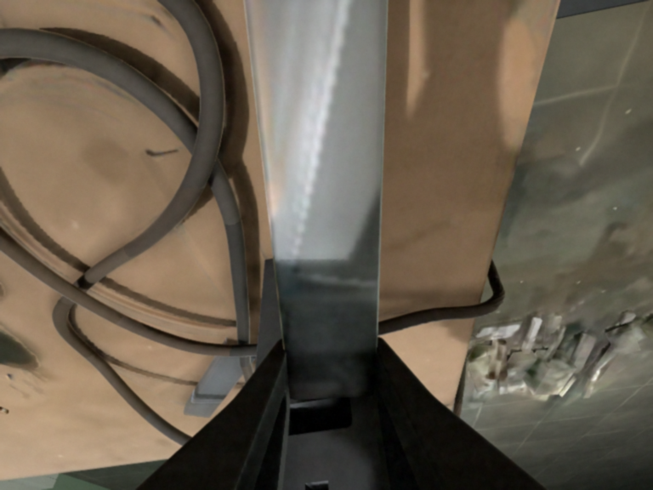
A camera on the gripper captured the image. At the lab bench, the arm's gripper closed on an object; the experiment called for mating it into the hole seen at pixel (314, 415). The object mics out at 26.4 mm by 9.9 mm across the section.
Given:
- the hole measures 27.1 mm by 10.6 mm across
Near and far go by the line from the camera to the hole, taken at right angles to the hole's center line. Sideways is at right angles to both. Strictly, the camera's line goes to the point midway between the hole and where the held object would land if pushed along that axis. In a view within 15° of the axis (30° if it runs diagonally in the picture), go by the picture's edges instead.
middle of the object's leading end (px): [332, 384]
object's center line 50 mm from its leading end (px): [325, 235]
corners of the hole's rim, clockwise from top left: [278, 406], [349, 395], [353, 426], [277, 437]
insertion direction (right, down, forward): [0.21, 0.69, 0.69]
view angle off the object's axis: 43.3 deg
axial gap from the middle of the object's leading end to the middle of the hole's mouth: 23 mm
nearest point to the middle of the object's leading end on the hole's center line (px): [296, 390]
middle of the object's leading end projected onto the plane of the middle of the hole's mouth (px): [344, 411]
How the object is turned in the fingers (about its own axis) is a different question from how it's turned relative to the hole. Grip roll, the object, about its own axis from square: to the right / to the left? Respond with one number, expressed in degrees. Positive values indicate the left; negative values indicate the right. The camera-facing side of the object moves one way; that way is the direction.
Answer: -0.7
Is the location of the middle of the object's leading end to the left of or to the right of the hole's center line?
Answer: right
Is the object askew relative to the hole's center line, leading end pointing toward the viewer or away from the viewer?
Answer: toward
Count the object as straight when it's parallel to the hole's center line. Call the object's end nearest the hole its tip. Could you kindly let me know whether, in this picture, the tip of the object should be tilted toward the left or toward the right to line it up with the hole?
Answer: The tip should be tilted toward the right.
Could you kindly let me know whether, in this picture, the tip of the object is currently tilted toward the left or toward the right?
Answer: The tip is tilted toward the left.
